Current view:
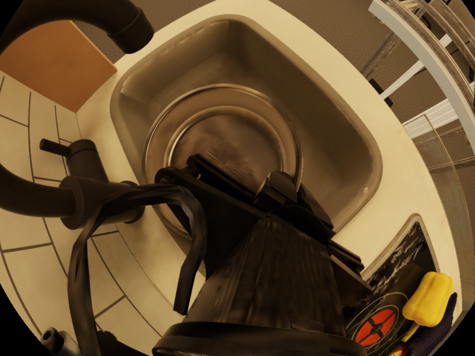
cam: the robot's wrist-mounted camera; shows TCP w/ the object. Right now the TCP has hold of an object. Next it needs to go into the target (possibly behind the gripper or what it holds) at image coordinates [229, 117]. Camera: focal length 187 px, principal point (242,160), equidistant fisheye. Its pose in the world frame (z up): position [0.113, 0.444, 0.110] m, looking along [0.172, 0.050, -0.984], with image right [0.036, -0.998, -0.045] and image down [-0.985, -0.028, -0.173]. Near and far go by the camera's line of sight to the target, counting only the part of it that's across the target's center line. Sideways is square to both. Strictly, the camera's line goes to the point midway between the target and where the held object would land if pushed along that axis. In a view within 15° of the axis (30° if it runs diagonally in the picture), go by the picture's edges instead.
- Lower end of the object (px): (223,165)
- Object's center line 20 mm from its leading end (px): (219,160)
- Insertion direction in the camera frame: [0.04, 0.17, 0.98]
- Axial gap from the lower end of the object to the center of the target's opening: 1.3 mm
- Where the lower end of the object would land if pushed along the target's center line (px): (223,165)
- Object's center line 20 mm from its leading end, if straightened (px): (218,160)
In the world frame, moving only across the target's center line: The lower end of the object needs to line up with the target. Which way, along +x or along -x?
+x
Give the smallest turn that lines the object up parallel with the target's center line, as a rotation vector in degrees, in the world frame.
[-1, 0, 0]
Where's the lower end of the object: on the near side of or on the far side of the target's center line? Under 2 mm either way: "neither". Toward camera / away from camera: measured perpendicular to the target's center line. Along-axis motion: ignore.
Near side
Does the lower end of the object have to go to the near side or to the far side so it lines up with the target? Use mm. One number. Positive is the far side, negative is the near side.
+32.5
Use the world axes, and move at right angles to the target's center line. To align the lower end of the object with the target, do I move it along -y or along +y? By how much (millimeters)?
-y, 2.0 mm
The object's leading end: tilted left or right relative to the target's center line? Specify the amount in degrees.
Left, 0.7°
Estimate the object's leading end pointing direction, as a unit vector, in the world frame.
[0.00, 0.01, -1.00]
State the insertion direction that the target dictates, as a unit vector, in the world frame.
[0.00, 0.00, -1.00]
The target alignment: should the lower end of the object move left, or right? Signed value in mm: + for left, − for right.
-18.8
